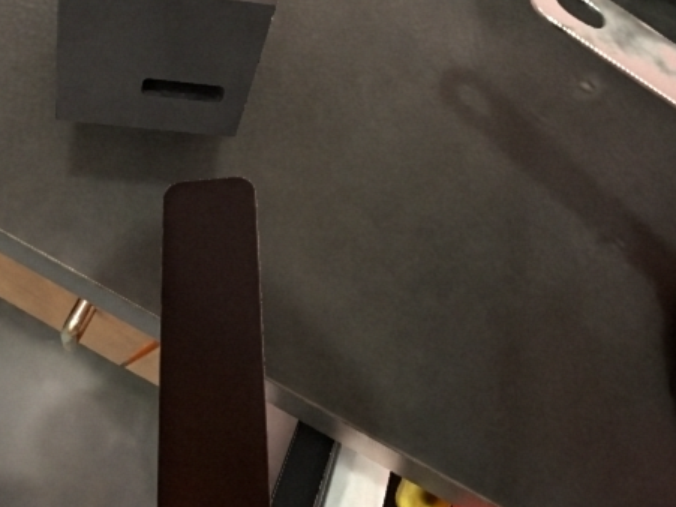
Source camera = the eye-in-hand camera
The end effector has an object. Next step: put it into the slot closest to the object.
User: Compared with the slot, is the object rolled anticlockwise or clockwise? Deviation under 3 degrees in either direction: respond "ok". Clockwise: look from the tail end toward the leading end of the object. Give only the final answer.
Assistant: anticlockwise
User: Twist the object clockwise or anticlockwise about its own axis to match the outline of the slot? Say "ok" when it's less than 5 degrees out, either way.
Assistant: clockwise
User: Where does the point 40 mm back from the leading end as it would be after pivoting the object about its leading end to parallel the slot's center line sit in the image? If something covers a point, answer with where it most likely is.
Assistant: x=236, y=479
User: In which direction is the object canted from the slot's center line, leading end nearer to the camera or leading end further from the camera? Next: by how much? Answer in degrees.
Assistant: further, 1 degree
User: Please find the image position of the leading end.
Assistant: x=209, y=181
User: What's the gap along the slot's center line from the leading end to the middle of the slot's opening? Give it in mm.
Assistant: 23.3 mm
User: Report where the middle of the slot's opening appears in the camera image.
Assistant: x=183, y=90
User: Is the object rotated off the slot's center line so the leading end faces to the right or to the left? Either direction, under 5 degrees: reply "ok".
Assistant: ok
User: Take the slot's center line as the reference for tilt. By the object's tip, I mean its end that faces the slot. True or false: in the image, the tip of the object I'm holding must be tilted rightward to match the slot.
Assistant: False
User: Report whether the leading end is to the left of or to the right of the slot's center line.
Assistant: right
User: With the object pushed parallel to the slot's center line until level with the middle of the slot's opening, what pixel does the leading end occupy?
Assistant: x=200, y=85
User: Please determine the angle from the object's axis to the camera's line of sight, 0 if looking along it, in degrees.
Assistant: 47 degrees
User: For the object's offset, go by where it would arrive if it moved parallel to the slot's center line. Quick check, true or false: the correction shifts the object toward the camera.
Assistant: False
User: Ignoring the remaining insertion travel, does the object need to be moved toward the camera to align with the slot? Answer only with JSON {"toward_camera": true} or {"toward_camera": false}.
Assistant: {"toward_camera": false}
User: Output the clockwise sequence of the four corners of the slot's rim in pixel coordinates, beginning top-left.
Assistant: x=142, y=77, x=226, y=86, x=221, y=103, x=140, y=94
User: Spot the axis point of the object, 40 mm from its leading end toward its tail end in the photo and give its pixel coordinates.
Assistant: x=213, y=477
